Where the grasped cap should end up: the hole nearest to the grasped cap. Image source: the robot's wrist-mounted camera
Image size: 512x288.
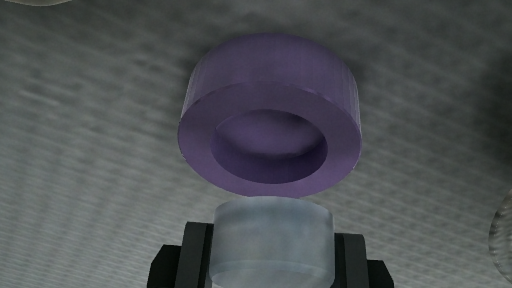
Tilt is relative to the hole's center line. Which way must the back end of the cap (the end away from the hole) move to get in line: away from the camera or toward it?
Toward it
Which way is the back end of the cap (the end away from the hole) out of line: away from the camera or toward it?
Away from the camera
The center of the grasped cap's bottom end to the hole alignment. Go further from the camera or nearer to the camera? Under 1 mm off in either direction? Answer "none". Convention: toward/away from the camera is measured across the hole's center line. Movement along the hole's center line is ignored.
further
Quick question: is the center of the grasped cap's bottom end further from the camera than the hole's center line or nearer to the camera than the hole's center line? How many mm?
2 mm nearer
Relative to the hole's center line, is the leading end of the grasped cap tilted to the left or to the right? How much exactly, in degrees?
1° left
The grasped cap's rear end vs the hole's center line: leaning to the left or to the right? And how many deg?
1° right
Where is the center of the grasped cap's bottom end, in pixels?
(273, 218)
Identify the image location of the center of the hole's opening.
(268, 150)
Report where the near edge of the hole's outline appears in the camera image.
(270, 109)
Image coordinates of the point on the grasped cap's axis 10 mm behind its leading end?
(271, 256)
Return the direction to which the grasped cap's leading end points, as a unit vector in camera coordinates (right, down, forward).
[0.06, -0.88, 0.47]
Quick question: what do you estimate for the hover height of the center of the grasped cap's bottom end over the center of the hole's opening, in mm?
25
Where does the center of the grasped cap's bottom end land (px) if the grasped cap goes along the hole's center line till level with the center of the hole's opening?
(277, 146)
